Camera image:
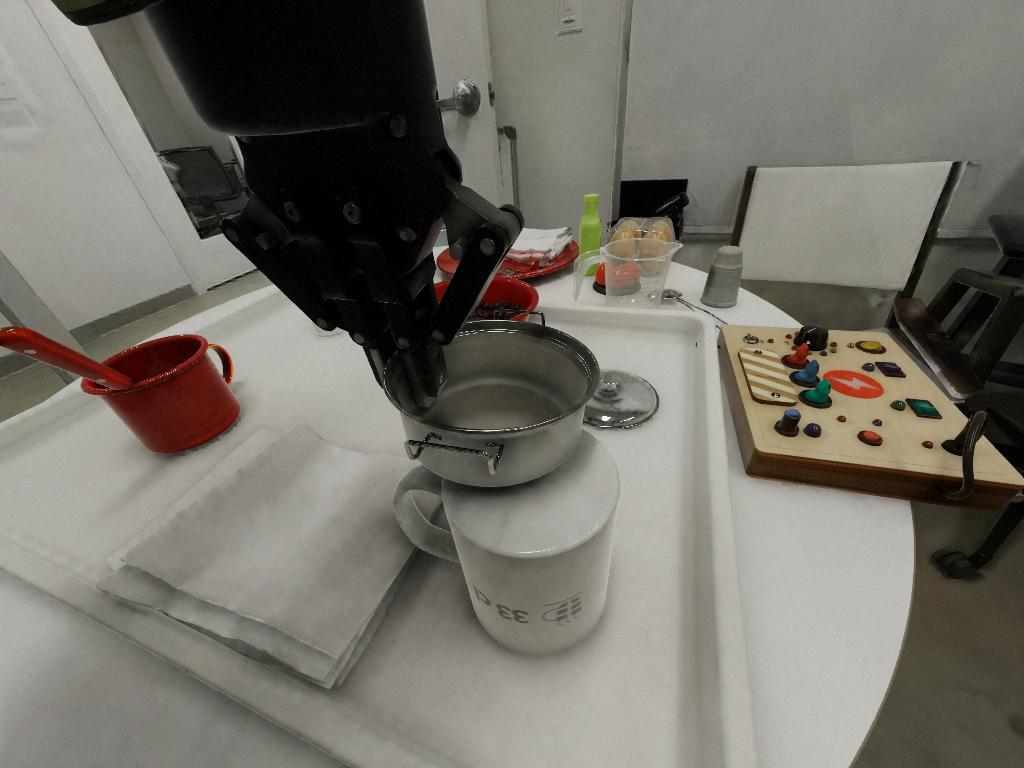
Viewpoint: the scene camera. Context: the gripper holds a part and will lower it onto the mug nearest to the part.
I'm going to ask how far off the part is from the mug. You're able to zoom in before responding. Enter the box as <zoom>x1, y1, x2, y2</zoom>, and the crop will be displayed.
<zoom>330, 290, 750, 710</zoom>
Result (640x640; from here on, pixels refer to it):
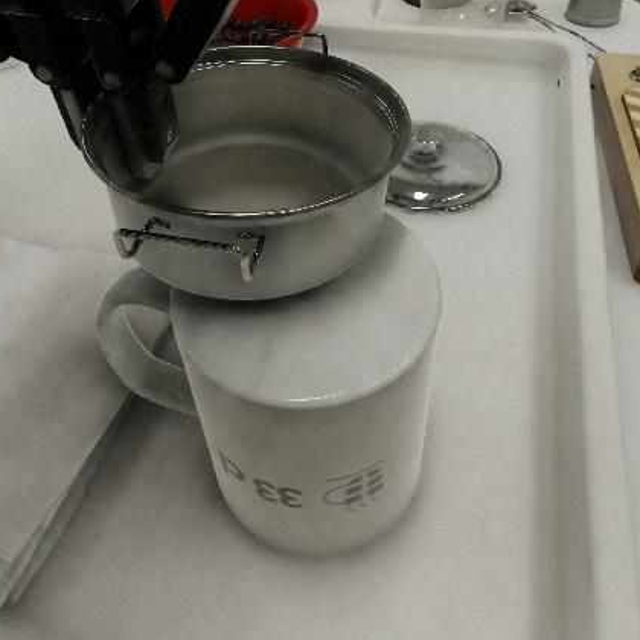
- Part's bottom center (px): [250, 208]
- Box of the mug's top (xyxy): [169, 190, 441, 402]
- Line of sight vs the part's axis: 50.6°
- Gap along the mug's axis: 0.004 m
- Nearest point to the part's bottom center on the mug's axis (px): [302, 270]
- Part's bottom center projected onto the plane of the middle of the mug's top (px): [251, 215]
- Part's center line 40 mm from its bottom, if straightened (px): [236, 110]

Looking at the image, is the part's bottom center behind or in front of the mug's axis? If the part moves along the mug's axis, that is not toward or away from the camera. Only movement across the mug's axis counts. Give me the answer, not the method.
Behind

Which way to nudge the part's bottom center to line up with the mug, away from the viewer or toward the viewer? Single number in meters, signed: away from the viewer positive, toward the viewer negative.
-0.031

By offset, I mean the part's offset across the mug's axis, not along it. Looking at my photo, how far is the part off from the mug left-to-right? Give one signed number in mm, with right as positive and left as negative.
-14 mm

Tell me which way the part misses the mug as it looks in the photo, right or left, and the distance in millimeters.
Left, 14 millimeters

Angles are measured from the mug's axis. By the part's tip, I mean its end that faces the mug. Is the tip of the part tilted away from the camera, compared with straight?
No

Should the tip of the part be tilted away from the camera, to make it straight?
Yes

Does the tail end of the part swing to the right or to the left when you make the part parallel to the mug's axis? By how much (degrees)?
Left, 4.8°

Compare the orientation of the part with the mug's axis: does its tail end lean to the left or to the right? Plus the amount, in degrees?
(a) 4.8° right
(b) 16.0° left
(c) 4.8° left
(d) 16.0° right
a
